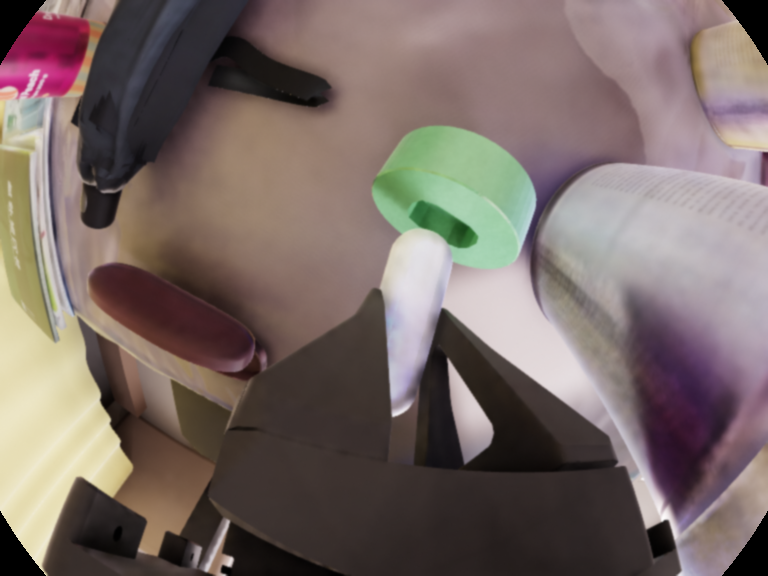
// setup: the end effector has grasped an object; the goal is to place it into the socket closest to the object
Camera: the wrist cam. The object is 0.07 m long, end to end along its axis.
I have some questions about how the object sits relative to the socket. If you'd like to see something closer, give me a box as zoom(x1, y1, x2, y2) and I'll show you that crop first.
zoom(240, 130, 520, 410)
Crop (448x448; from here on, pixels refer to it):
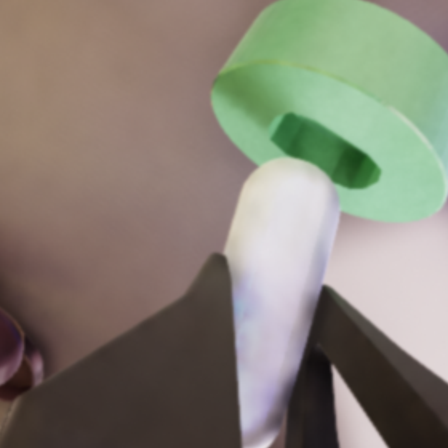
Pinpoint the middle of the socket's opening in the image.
(323,153)
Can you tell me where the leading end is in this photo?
(300,163)
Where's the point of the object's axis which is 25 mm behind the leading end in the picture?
(273,266)
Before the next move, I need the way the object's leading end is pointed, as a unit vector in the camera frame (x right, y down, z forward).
[0.27, -0.96, 0.10]
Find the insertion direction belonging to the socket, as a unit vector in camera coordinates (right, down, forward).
[0.47, -0.86, 0.19]
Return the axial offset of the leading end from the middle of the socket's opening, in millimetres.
4.8
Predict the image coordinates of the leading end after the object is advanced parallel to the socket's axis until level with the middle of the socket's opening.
(309,147)
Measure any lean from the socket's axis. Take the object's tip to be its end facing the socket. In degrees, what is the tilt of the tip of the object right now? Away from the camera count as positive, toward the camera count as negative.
-6°
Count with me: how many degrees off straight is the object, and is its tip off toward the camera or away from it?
6 degrees, toward the camera.
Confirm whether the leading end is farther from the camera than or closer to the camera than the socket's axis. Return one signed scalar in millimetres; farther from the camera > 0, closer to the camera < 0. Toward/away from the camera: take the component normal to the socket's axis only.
0.7
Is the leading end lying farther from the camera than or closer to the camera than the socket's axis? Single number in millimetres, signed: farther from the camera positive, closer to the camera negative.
0.7
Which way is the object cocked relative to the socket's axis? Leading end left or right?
Left
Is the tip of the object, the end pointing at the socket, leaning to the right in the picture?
No
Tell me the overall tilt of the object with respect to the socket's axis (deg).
14
